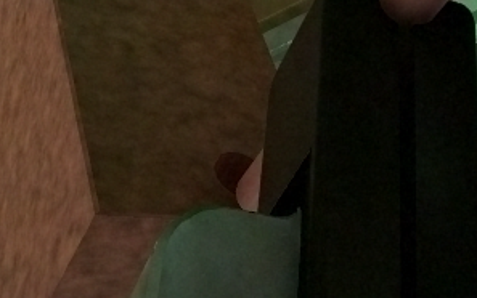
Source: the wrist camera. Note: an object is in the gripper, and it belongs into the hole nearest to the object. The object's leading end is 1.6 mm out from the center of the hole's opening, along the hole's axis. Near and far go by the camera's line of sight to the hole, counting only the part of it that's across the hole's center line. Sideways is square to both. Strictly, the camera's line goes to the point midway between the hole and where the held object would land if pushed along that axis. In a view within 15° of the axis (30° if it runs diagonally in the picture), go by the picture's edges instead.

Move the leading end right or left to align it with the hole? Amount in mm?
left, 3.1 mm
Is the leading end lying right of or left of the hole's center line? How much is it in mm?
right, 3.1 mm
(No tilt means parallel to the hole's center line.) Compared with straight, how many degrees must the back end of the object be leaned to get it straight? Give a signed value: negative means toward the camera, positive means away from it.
+22°
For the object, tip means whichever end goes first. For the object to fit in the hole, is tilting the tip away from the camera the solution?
No
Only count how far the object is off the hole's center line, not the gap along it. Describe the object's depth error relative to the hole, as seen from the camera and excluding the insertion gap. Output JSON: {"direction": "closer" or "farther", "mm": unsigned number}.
{"direction": "closer", "mm": 4.5}
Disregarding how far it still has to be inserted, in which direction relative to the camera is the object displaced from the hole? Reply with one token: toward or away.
toward
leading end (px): x=253, y=198
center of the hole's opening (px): x=241, y=174
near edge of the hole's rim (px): x=230, y=192
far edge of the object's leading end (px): x=264, y=182
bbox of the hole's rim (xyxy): [213, 152, 268, 198]
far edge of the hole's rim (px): x=252, y=158
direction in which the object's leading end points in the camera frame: [-0.28, 0.54, 0.79]
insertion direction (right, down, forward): [-0.41, 0.76, 0.50]
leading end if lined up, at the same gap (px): x=246, y=167
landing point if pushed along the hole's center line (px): x=248, y=205
